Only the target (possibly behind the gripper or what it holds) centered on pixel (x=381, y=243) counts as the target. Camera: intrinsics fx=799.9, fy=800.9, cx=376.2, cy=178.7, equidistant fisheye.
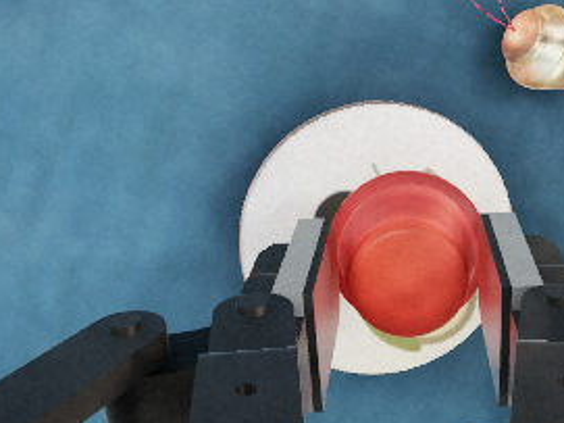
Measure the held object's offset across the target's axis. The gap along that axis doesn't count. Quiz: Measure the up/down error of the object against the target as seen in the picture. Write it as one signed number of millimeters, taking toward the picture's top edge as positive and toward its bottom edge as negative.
+6.0 mm

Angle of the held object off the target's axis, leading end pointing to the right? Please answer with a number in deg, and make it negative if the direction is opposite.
11

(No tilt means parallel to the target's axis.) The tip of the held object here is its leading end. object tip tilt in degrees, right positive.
11

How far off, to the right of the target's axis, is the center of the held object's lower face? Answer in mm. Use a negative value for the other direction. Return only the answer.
-0.2

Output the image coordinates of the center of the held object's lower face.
(407, 249)

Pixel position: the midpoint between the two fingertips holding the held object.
(407, 274)

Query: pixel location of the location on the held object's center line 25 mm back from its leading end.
(407, 280)

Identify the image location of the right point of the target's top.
(514, 238)

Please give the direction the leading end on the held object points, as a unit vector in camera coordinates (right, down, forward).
[0.04, -0.14, 0.99]

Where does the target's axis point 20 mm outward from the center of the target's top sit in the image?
(395, 261)

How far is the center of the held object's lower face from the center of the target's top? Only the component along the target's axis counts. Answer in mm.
34.5 mm

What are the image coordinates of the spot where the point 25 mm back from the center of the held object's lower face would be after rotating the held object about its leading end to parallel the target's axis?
(435, 278)

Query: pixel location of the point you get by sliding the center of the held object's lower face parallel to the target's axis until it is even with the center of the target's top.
(380, 220)
